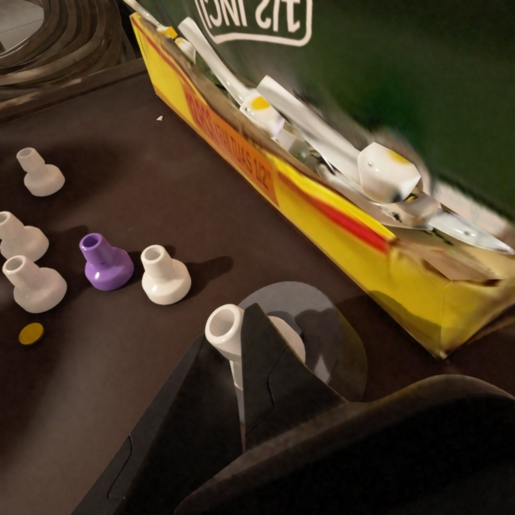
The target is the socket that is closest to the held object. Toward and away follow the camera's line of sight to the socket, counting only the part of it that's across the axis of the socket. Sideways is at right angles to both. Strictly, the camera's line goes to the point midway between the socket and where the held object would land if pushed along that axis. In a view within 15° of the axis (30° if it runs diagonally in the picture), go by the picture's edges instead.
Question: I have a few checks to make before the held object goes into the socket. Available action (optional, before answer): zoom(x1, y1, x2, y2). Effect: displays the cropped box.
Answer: zoom(160, 260, 380, 480)
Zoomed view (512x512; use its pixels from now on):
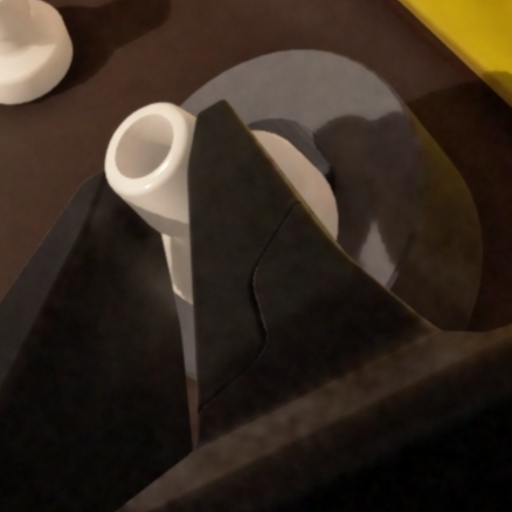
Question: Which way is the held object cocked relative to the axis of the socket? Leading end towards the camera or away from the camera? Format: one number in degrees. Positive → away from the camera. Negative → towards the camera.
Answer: 1
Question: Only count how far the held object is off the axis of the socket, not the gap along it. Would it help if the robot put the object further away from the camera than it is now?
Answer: Yes
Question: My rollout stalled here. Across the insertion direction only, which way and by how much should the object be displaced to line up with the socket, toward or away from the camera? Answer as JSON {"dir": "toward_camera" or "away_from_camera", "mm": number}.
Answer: {"dir": "away_from_camera", "mm": 7.3}
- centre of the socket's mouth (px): [254, 196]
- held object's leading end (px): [259, 236]
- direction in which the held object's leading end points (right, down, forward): [0.51, 0.56, 0.65]
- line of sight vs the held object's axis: 37°
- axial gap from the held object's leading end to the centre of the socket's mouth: 3.0 mm
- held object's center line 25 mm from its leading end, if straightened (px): [156, 156]
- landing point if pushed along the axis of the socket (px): [269, 244]
